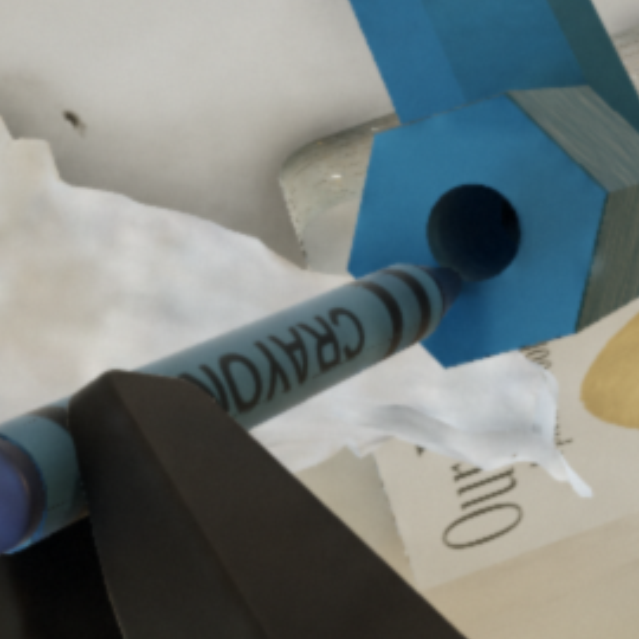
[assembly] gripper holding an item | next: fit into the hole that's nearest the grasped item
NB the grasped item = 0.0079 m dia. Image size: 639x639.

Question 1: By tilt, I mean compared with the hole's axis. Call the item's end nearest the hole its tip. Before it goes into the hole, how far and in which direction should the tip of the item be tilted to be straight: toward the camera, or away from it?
3° away from the camera
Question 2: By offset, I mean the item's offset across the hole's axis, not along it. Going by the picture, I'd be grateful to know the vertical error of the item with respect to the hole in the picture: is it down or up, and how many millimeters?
Down, 4 mm
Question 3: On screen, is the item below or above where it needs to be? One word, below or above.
below
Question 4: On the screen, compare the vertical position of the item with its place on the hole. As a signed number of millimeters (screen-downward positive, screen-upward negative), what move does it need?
-4 mm
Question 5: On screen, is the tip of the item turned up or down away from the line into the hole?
up
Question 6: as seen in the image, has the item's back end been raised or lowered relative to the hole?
it's been lowered.
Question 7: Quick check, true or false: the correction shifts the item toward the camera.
True
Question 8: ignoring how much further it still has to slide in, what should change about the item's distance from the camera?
make it closer
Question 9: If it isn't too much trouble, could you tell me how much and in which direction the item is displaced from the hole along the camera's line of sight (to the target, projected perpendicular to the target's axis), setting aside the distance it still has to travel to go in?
4 mm away from the camera
